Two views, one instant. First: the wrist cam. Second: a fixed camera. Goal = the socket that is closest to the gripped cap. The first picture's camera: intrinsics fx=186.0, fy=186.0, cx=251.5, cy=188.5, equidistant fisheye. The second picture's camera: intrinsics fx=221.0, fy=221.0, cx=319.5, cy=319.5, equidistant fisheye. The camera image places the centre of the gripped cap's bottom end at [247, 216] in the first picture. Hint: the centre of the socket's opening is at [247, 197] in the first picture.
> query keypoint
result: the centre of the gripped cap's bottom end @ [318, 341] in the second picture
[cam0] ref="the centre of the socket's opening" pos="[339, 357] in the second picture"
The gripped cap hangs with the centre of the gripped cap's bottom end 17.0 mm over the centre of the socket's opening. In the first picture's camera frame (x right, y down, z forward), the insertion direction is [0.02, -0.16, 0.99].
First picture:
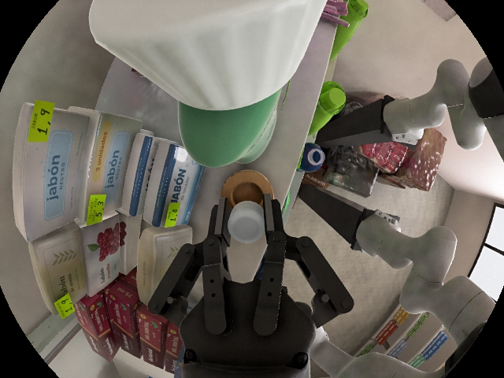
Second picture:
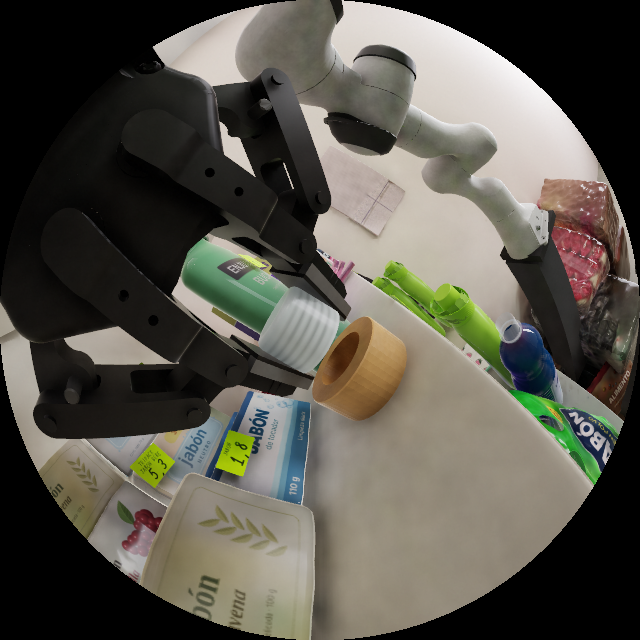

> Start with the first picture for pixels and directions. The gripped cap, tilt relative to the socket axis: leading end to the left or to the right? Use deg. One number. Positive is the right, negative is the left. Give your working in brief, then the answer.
Leading end at [247, 216]
20 mm back along its center line: [245, 227]
If it were straight, that would be at [246, 224]
The difference has a component of 1.2 px to the left
At about 1.29 px/mm, that's 1.2 / 1.29 = 0.9 mm
Its rear end leans asin(0.9 / 20) = 3° that way, so its leading end points to the right
Answer: +3
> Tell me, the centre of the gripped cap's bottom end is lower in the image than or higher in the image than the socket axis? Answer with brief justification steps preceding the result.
Leading end at [247, 216], socket at [247, 197]
Gap along the axis ≈ 17.0 mm
Pushed straight in, it lands at [248, 211]
Its miss has a component of 13.9 px toward the bottom of the picture
Scale that way ≈ 1.01 px/mm
Offset = 13.9 / 1.01 = 13.8 mm
Answer: lower
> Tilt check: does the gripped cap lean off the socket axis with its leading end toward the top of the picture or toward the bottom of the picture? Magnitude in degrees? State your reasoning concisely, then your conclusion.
Leading end at [247, 216]
20 mm back along its center line: [245, 227]
If it were straight, that would be at [246, 224]
The difference has a component of 2.5 px toward the bottom of the picture
At about 1.2 px/mm, that's 2.5 / 1.2 = 2.1 mm
Its rear end leans asin(2.1 / 20) = 6° that way, so its leading end points toward the top of the picture
Answer: 6° up
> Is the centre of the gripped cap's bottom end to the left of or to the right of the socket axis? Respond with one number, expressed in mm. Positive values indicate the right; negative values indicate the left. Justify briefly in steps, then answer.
Leading end at [247, 216], socket at [247, 197]
Gap along the axis ≈ 17.0 mm
Pushed straight in, it lands at [248, 211]
Its miss has a component of 1.5 px to the right
Scale that way ≈ 1.04 px/mm
Offset = 1.5 / 1.04 = 1.4 mm
Answer: +1.4
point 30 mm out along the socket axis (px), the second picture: [289, 325]
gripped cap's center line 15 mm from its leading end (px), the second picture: [288, 324]
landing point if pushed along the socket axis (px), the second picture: [349, 361]
